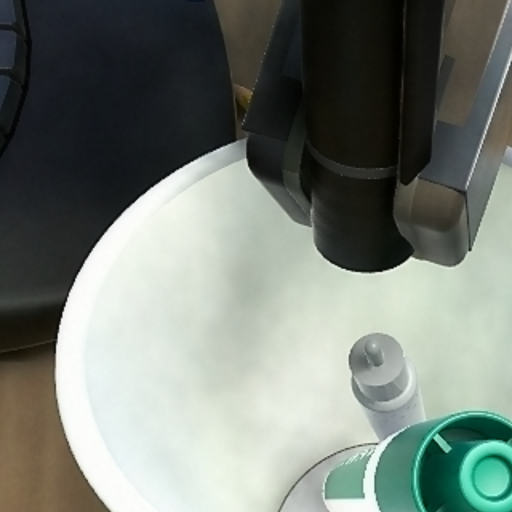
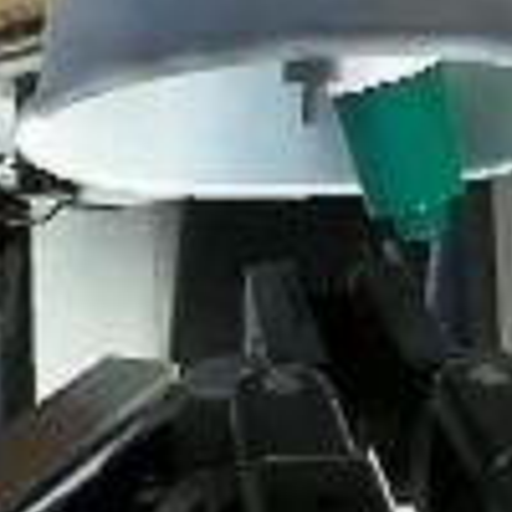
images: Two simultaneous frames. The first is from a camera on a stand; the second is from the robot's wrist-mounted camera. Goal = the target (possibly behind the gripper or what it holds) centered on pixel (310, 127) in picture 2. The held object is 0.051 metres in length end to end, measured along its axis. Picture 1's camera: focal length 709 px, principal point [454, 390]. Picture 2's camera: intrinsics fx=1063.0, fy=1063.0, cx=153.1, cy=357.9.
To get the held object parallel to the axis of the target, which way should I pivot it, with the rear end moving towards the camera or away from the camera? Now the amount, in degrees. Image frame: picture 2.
Away, 3°

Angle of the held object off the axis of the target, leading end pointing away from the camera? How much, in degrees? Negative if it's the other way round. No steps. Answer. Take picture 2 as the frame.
+3

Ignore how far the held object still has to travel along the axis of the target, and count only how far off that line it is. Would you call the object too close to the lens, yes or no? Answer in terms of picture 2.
No

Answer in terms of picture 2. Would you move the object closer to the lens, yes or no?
Yes
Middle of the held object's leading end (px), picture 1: [366, 234]
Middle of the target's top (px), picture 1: [372, 343]
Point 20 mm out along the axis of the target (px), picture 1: [372, 252]
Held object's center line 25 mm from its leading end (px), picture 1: [367, 24]
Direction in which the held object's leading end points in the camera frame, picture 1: [-0.11, 0.56, 0.82]
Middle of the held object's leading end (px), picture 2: [316, 298]
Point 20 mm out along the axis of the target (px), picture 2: [315, 255]
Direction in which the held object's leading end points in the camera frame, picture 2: [-0.03, -1.00, 0.07]
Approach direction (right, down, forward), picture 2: [-0.04, -1.00, 0.02]
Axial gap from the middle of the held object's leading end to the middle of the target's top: 26.4 mm
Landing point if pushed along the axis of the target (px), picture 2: [310, 131]
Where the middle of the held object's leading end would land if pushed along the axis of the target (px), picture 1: [367, 360]

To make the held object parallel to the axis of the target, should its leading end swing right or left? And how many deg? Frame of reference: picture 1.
Right, 1°
